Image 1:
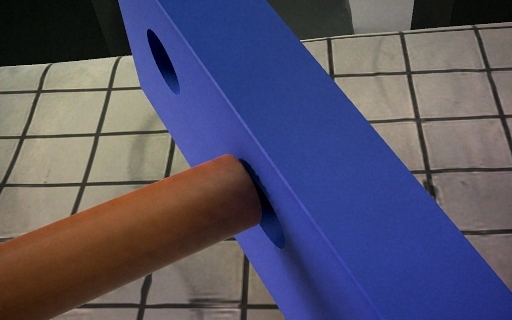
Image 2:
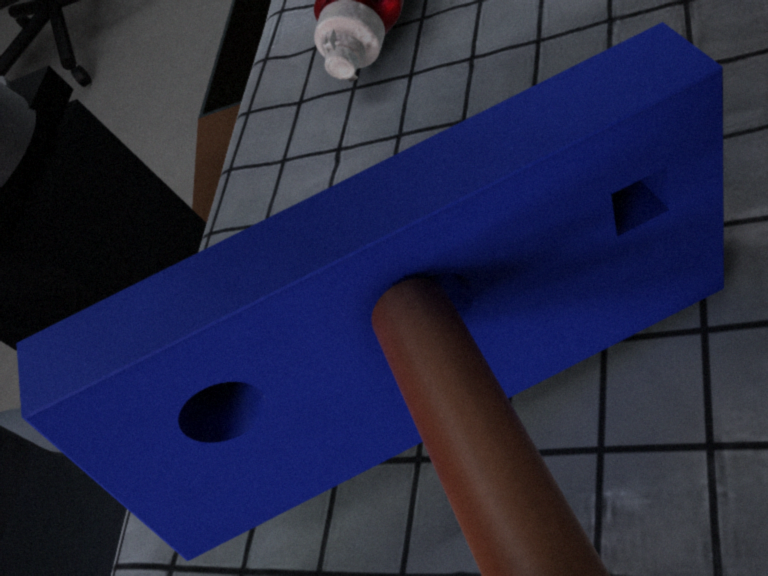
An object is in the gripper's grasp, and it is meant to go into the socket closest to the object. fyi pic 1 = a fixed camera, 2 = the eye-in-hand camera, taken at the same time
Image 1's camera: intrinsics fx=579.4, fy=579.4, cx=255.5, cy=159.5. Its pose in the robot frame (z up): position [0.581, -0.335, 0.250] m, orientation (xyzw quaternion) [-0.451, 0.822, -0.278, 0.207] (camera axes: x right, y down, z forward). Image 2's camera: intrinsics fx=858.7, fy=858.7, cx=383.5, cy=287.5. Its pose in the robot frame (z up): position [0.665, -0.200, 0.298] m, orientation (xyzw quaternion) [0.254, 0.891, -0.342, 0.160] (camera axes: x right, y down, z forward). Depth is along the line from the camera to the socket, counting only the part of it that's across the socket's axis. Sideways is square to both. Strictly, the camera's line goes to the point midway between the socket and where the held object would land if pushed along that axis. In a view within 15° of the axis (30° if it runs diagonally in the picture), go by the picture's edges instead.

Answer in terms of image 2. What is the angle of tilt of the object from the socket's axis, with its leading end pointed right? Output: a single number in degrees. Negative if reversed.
1
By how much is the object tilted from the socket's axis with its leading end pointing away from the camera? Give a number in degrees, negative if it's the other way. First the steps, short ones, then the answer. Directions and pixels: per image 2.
If it were straight, the object would be seen about 49° from end-on
It's seen about 42° from end-on
Its rear end leans 49 - 42 = 7° toward the camera, so its leading end points away from the camera
Final answer: 7
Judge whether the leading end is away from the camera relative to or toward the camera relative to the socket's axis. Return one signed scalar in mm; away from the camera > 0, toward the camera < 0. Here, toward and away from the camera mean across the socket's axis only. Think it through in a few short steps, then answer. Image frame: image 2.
Image 2: leading end at [409, 310], socket at [433, 306]
Image 1: leading end at [243, 188], socket at [263, 212]
Let g be the gap along the axis, d the offset away from image 2's camera, and s the offset to the right in image 2
s ≈ -7.3 mm
In image 2 it looks -2.9 mm out along the axis: 0.76 g + 0.65 d + 0.01 s = -2.9
In image 1 it looks 2.0 mm out along the axis: 0.97 g + 0.22 d - 0.11 s = 2.0
Solving: g = 3.0 mm, d = -7.9 mm
Final answer: -7.9
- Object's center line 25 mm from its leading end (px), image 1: [175, 217]
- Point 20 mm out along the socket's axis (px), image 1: [211, 239]
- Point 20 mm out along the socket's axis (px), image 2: [458, 349]
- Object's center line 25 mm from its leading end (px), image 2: [435, 361]
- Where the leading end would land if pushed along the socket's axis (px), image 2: [406, 304]
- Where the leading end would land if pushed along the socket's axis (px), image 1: [251, 184]
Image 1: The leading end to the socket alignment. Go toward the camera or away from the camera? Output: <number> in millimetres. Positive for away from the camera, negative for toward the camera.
3.5
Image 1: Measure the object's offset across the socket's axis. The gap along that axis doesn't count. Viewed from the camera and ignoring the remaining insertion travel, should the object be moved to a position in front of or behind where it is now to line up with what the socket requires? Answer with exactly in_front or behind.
behind
